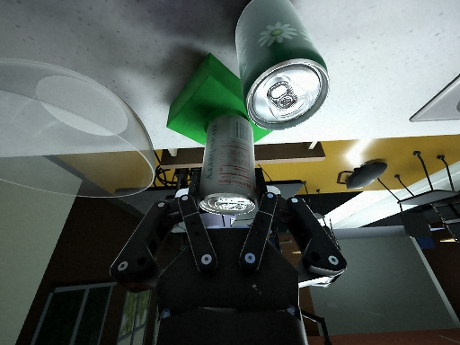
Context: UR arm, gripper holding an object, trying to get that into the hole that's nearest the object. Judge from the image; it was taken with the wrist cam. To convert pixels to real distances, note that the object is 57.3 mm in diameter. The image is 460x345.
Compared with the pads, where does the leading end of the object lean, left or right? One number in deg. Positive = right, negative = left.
2.4
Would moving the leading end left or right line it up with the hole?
Left
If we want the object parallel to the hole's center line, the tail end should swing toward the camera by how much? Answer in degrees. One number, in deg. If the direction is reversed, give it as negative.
-1.5
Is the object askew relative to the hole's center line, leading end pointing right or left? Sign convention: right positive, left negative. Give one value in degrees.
4.2
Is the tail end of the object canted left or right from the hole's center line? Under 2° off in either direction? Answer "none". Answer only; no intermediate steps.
Left
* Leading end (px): x=230, y=128
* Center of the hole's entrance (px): x=226, y=126
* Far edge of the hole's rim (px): x=227, y=141
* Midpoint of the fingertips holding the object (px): x=227, y=173
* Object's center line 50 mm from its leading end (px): x=229, y=160
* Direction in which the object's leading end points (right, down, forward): [0.03, -0.86, 0.51]
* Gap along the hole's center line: 3.6 mm
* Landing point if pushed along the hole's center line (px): x=230, y=125
